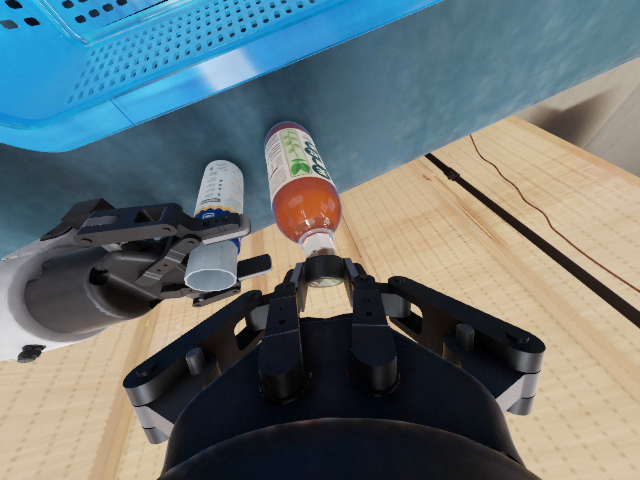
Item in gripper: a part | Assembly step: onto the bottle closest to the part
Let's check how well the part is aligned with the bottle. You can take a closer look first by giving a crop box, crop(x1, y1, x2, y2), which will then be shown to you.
crop(280, 220, 380, 320)
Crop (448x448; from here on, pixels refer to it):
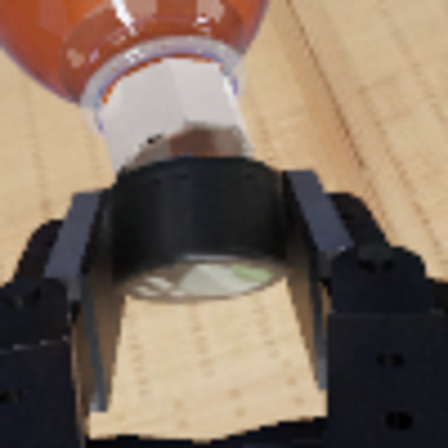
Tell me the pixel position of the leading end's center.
(193, 187)
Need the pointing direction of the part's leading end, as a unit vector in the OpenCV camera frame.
[-0.09, -0.88, 0.46]
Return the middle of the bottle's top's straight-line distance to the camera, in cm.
14.9 cm
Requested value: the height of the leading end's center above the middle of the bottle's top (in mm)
3.9
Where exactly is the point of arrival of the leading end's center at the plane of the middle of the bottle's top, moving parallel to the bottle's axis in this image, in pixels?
(188, 169)
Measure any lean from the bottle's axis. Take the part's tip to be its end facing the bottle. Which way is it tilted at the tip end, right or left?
right
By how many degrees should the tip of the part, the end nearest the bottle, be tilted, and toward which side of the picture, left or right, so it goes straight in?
10° to the left
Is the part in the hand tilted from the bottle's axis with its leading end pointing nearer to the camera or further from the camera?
Nearer
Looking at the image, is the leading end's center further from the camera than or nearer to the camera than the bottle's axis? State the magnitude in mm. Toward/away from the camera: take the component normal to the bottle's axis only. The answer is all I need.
1.9 mm further
